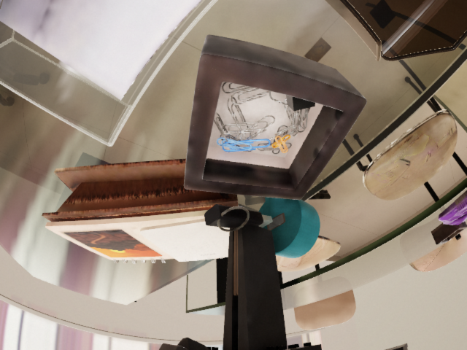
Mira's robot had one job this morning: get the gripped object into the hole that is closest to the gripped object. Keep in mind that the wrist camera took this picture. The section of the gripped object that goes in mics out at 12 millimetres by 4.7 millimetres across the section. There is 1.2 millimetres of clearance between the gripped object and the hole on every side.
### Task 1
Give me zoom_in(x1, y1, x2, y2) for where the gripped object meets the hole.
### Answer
zoom_in(210, 160, 310, 260)
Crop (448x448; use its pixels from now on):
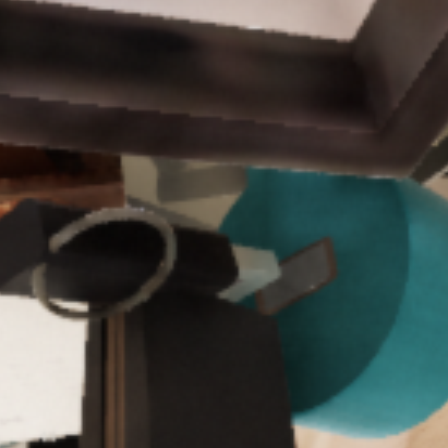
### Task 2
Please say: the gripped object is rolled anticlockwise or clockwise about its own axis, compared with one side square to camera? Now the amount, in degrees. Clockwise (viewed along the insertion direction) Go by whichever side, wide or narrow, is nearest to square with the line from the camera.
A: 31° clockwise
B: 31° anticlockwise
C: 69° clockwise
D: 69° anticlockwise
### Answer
B
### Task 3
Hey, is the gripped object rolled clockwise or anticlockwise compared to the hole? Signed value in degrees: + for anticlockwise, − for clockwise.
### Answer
2
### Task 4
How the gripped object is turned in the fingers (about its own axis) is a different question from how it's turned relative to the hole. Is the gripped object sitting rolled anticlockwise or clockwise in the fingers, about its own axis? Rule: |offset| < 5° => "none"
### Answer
none
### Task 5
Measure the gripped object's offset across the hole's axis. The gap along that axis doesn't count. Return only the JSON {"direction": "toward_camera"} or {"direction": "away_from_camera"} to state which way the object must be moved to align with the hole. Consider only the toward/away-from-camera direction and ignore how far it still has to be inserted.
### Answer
{"direction": "away_from_camera"}
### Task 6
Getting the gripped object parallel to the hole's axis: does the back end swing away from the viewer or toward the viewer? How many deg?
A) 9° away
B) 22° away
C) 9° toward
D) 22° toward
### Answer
A
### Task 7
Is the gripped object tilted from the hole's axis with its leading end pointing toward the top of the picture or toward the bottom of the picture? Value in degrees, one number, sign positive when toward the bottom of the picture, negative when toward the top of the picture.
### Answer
-9
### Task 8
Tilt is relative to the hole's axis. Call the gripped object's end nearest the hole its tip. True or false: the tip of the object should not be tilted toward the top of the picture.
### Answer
True
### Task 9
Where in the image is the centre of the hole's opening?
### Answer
[294, 277]
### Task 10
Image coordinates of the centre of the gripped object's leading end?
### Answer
[249, 279]
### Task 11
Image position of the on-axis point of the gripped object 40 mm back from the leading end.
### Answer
[50, 252]
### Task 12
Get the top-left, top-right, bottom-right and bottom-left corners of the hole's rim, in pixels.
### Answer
[260, 277], [323, 241], [330, 278], [265, 313]
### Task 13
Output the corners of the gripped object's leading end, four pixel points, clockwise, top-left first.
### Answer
[218, 282], [273, 249], [282, 275], [225, 308]
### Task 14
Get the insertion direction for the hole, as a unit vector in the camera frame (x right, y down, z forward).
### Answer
[0.77, 0.39, 0.50]
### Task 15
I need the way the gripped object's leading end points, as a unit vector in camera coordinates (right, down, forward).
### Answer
[0.73, 0.23, 0.64]
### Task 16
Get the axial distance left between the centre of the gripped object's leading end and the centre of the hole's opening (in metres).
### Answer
0.012 m
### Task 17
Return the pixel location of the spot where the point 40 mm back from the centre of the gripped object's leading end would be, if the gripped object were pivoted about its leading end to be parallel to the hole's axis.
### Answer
[41, 198]
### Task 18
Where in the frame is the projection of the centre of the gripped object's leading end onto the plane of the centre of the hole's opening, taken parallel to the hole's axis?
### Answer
[300, 298]
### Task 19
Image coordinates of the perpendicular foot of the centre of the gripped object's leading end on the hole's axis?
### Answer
[244, 258]
